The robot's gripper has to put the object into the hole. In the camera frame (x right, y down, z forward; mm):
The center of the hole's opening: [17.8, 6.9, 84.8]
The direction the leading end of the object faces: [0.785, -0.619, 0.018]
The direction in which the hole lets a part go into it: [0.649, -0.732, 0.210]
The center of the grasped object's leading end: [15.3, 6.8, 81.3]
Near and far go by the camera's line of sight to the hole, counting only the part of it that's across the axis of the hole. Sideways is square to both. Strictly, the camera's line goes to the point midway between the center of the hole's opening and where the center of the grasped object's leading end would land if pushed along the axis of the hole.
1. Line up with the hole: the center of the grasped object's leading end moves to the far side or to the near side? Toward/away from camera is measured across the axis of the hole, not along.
far side
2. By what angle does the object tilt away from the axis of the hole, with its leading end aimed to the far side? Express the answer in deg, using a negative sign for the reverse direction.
-9
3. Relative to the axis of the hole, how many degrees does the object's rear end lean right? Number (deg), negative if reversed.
-12
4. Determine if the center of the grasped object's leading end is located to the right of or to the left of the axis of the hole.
left
